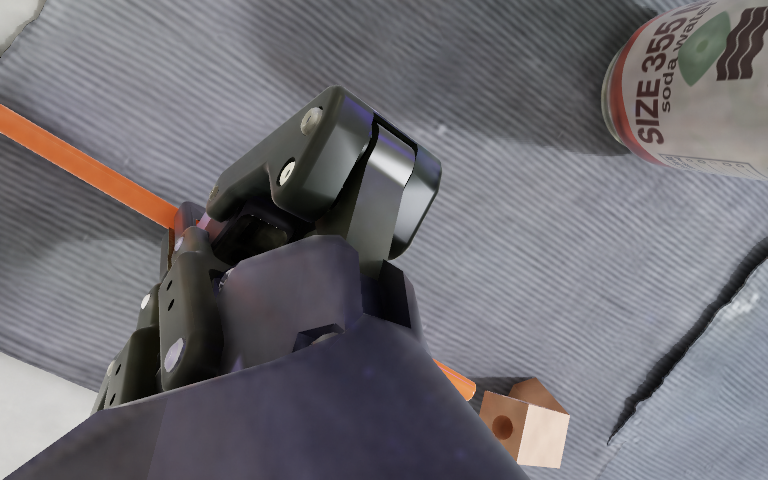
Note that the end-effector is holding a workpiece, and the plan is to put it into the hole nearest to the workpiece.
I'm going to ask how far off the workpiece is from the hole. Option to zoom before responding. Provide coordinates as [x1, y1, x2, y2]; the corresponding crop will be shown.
[390, 330, 530, 470]
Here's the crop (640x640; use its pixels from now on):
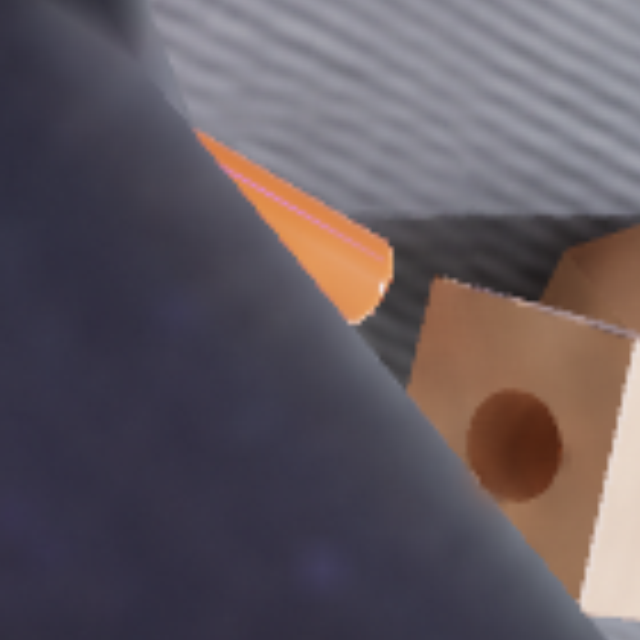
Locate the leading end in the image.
(365, 282)
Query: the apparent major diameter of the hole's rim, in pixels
113 px
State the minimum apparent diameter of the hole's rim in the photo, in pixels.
94 px
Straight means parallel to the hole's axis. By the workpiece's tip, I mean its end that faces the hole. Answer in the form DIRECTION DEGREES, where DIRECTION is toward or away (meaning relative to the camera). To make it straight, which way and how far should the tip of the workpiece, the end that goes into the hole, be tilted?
away 27
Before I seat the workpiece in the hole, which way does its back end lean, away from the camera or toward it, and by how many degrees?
Away from the camera, by 27 degrees.
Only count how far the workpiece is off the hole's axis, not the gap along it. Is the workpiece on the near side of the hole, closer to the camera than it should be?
No
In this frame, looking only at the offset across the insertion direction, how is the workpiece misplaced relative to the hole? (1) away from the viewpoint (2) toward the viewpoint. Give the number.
1
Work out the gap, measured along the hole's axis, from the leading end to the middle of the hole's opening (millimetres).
15.1 mm
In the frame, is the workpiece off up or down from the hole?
up
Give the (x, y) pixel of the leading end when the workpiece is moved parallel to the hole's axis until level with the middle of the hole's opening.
(455, 305)
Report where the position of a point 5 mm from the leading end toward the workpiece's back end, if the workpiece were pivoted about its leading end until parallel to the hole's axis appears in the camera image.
(333, 273)
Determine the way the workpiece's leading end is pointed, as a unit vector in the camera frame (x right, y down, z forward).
[0.83, 0.52, 0.19]
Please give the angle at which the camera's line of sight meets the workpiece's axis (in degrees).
62°
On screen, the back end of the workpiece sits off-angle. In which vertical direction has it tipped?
Up
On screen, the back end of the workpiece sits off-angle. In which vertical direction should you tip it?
Down
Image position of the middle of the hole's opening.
(513, 445)
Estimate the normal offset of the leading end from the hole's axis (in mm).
13.3 mm
